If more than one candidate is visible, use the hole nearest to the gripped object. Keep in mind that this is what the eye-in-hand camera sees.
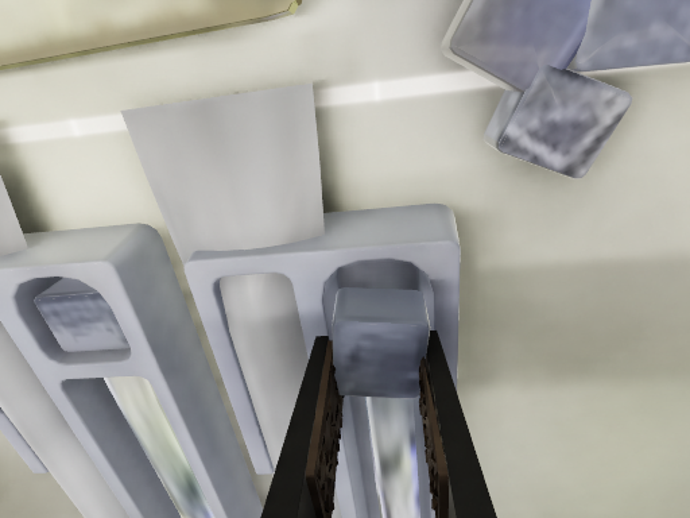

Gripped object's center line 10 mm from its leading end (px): x=378, y=345
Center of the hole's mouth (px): x=379, y=316
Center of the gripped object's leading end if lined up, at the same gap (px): x=379, y=324
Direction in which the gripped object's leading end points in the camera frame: [0.06, -0.51, 0.86]
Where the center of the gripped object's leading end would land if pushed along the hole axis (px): x=377, y=316
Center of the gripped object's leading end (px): x=377, y=324
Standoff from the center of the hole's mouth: 4.5 mm
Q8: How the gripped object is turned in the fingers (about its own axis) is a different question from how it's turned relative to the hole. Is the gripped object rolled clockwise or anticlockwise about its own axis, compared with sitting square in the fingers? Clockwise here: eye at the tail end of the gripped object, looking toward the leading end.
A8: Clockwise
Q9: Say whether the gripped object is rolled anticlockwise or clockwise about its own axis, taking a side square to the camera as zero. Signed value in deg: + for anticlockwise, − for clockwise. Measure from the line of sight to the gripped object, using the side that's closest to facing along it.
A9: -4
